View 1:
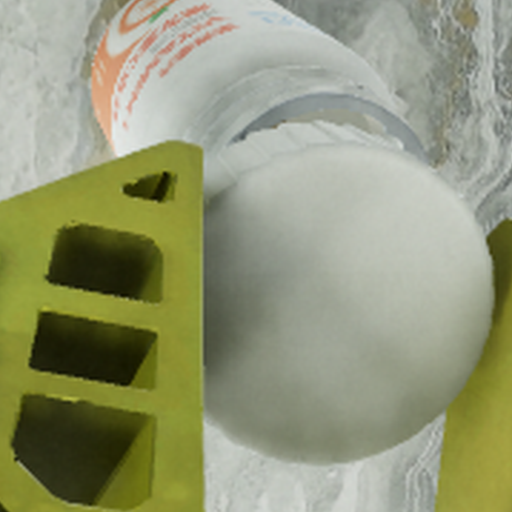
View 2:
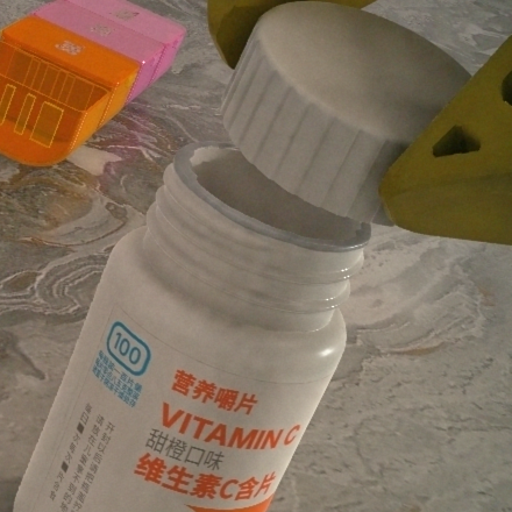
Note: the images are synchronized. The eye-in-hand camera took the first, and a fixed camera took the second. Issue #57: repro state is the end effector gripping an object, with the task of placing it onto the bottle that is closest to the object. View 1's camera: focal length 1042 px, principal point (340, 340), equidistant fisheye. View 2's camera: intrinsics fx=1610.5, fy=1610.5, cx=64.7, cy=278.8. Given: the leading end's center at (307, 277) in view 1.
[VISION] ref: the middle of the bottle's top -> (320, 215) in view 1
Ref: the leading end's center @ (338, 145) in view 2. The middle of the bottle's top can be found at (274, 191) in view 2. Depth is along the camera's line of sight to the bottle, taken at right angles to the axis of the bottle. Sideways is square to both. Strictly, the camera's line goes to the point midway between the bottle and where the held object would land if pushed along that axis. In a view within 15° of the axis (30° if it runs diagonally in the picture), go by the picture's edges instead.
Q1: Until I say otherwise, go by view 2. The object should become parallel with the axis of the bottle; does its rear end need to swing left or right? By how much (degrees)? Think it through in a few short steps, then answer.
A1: Leading end at (338, 145)
10 mm back along its center line: (363, 96)
If it were straight, that would be at (362, 91)
The difference has a component of 2.3 px right
At about 6.24 px/mm, that's 2.3 / 6.24 = 0.4 mm
Its rear end leans asin(0.4 / 10) = 2° that way, so its leading end points left
Answer: Left, 2°

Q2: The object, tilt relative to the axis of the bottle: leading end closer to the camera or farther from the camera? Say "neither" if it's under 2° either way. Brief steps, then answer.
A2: If it were straight, the object would be seen about 73° from end-on
It's seen about 62° from end-on
Its rear end leans 73 - 62 = 11° closer to the camera, so its leading end points farther from the camera
Answer: Farther
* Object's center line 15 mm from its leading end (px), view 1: (337, 313)
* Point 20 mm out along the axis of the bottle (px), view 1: (374, 276)
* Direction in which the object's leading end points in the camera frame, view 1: [-0.27, -0.34, 0.90]
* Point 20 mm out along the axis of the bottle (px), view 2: (321, 84)
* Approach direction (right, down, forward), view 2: [-0.32, 0.84, 0.43]
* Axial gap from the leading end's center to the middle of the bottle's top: 11.1 mm
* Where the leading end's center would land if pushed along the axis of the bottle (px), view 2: (312, 203)
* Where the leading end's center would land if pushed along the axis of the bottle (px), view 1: (281, 243)
